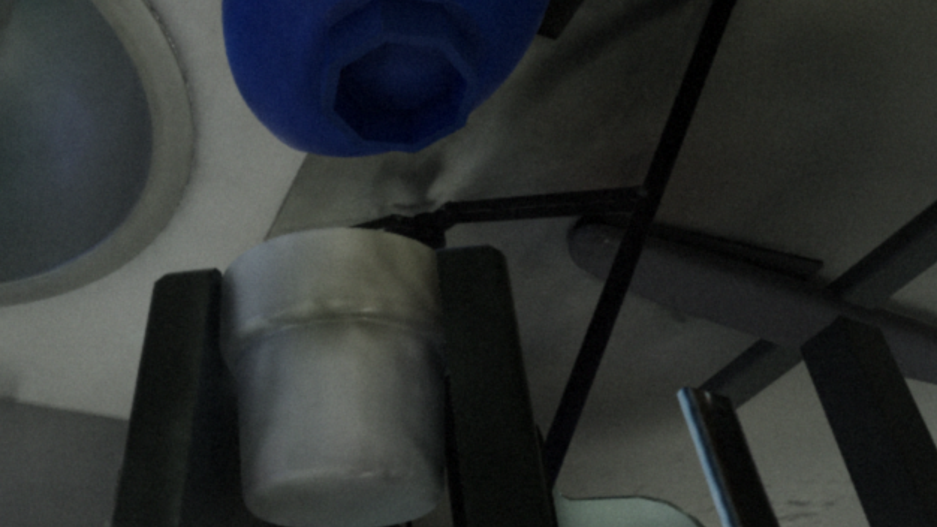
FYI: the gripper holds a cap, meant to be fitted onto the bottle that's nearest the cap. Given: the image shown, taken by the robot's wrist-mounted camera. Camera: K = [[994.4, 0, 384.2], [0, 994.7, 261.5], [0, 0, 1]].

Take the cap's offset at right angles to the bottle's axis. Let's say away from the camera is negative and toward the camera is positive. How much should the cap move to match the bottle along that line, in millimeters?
+2.1 mm
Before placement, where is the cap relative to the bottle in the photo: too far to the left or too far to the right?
It's too far to the left.
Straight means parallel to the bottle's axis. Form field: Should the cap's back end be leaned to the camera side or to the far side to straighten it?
The back end should be leaned 12° to the camera side.
